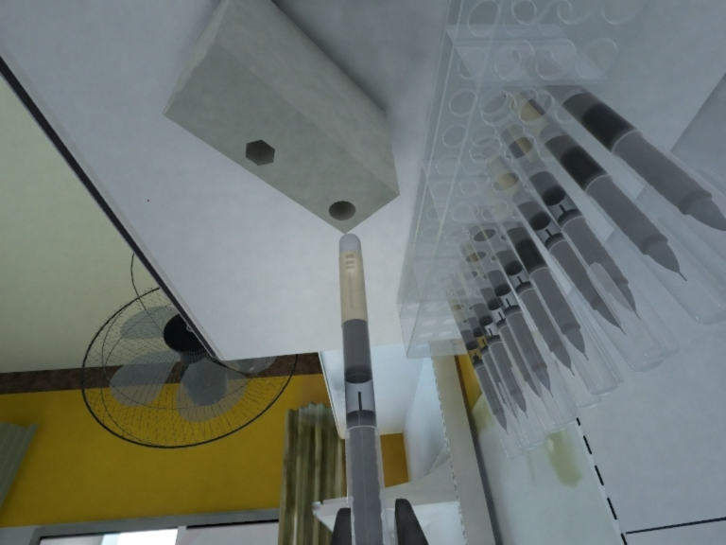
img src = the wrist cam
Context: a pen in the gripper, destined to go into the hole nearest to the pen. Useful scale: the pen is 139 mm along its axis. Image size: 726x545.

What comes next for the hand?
Move the pen 2.5 mm left and 8.1 mm toward the camera. Then slide it straight in.
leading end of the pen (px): (349, 238)
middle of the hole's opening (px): (342, 211)
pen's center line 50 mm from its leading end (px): (356, 341)
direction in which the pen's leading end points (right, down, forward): [-0.07, -0.79, 0.60]
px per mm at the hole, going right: 2.3
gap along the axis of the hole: 9.0 mm
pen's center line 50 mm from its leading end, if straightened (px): (354, 341)
